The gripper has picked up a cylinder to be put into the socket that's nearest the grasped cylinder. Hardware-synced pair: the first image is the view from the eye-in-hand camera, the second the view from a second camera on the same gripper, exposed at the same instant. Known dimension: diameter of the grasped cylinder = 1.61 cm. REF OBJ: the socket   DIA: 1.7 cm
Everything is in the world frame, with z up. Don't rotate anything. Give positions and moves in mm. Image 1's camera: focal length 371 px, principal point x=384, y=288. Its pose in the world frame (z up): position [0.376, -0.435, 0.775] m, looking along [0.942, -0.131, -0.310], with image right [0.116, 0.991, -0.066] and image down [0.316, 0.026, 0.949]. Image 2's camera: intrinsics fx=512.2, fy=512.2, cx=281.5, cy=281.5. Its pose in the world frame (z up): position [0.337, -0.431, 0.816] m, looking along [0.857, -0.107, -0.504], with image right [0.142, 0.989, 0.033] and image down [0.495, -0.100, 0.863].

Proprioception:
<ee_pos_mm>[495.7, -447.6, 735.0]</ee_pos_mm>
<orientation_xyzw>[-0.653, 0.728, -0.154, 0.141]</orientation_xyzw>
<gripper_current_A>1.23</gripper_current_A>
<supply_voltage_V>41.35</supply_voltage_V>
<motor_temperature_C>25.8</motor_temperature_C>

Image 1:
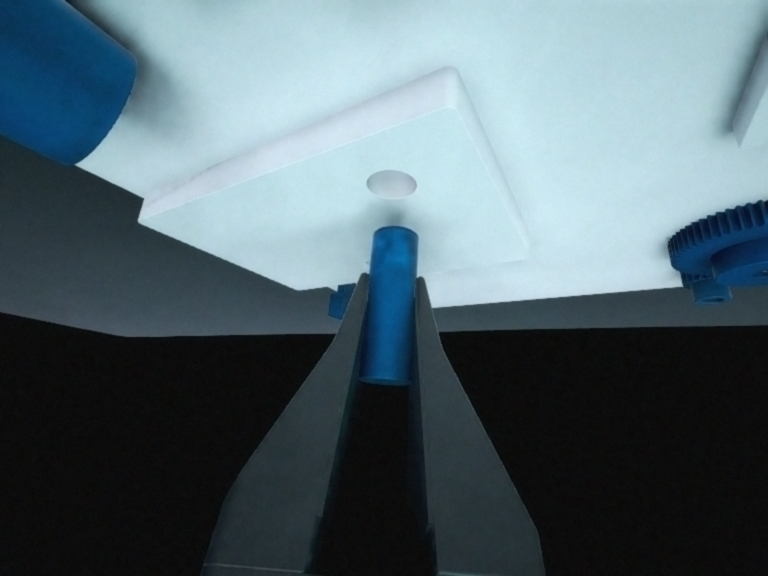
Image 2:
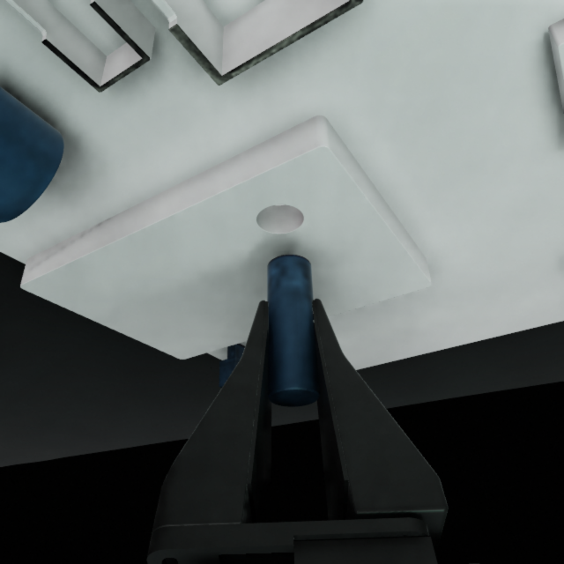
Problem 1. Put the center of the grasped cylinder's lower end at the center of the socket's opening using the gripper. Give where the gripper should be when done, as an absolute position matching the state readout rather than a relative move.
[488.2, -449.3, 719.4]
